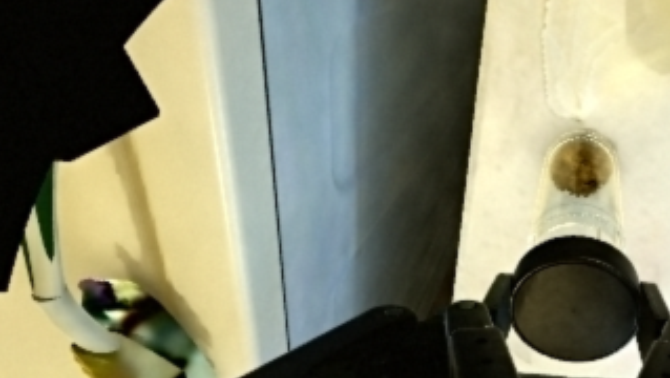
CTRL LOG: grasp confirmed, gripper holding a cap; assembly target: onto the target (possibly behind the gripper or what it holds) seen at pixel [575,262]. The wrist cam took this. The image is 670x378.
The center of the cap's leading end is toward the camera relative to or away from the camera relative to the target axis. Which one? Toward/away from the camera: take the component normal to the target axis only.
toward
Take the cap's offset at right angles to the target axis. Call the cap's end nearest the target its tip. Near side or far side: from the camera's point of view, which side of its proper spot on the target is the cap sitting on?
Near side
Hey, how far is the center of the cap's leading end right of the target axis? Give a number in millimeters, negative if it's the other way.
1.0
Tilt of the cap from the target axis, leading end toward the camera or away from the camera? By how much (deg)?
3° away
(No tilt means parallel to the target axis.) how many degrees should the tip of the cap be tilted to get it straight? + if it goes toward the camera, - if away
+3°
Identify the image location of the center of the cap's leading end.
(575, 289)
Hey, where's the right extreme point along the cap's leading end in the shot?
(639, 294)
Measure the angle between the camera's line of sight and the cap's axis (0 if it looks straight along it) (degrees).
38
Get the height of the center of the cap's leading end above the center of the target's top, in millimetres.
31.7
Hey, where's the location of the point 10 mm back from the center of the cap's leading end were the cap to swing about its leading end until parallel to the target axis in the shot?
(574, 307)
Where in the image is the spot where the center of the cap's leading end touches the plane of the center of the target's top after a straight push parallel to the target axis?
(579, 242)
